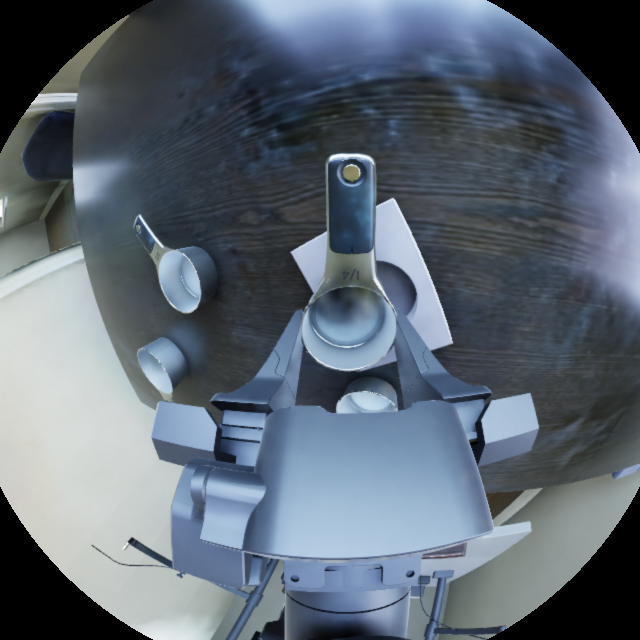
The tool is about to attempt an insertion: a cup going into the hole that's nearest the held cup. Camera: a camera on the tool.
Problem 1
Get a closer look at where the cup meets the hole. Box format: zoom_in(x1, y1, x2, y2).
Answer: zoom_in(260, 200, 500, 440)
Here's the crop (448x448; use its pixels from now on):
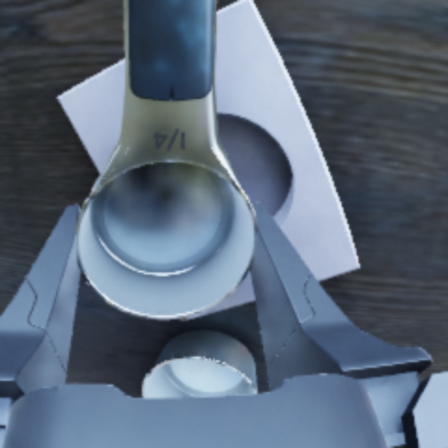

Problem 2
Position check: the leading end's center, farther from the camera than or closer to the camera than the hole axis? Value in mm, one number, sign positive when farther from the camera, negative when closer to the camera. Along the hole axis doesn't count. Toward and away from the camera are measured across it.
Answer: 12.3

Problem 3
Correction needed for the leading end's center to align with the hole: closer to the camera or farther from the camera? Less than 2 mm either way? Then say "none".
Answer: closer

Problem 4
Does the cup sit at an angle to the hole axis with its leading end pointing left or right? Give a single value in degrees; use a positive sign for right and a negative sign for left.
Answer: -15.5

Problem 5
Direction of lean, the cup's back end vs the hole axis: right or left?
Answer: right

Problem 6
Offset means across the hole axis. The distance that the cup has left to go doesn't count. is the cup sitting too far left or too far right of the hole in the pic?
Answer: too far left

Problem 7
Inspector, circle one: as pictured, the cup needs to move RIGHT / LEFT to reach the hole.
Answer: Right
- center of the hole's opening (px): (218, 187)
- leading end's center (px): (162, 212)
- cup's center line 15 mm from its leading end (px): (165, 231)
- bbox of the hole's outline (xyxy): [145, 113, 294, 253]
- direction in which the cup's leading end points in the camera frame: [0.04, -0.45, 0.89]
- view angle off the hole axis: 22.0°
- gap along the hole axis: 13.9 mm
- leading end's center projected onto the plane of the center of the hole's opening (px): (170, 197)
